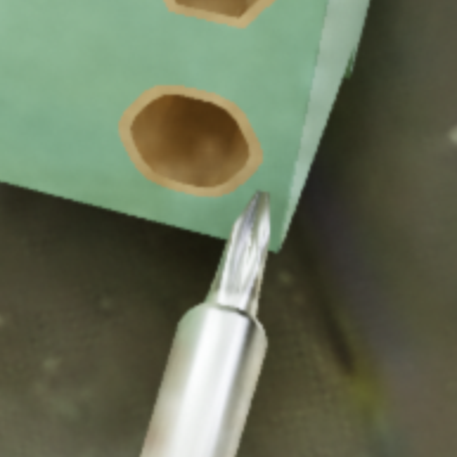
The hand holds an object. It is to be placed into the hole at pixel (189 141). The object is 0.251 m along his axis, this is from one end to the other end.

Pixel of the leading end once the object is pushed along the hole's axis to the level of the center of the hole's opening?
(269,176)

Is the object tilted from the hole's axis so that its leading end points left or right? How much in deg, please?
5° left

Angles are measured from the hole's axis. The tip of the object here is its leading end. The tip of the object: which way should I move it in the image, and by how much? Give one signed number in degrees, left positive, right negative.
-5°

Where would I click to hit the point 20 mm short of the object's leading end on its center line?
(222,339)

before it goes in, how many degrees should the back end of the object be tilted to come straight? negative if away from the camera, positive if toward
+13°

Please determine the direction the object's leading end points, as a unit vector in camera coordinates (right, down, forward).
[0.33, -0.85, 0.42]

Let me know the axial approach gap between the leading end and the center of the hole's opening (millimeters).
2.6

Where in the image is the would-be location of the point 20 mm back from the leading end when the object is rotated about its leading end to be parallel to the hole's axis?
(217,313)

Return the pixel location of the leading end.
(263,191)

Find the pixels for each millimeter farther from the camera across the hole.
6.2

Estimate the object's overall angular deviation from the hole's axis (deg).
14
